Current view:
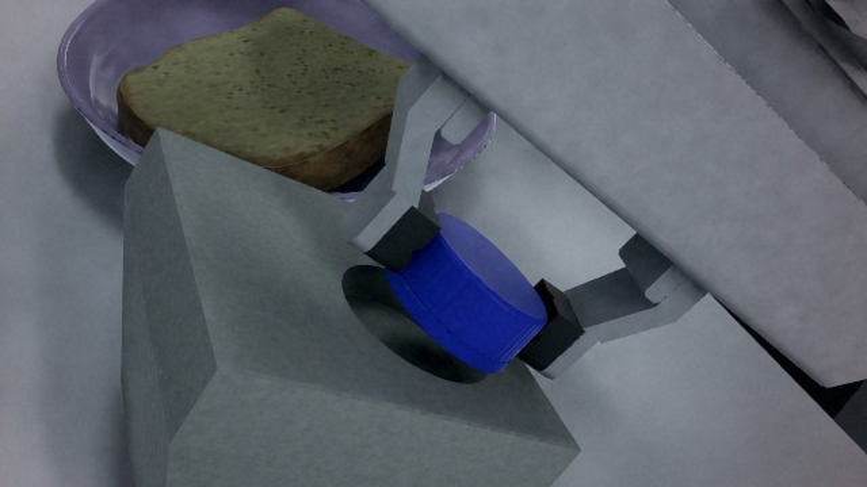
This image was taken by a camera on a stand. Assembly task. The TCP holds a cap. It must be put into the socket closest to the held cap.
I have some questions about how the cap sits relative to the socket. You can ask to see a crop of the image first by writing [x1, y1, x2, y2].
[220, 197, 510, 487]
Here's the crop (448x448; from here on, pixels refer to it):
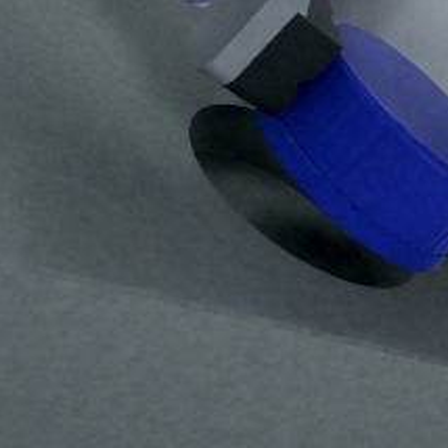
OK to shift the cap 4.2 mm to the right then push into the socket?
Not yet. That move goes the wrong way. Tilt the cap's back end 8° to the left and 4° toward the viewer, pivoting on its leading end. Shift the cap 4.2 mm to the left. Then slide it straight in.
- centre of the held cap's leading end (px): (347, 179)
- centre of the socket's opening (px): (306, 191)
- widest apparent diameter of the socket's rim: 271 px
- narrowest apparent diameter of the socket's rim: 110 px
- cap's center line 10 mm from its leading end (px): (388, 137)
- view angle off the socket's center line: 66°
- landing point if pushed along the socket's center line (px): (326, 207)
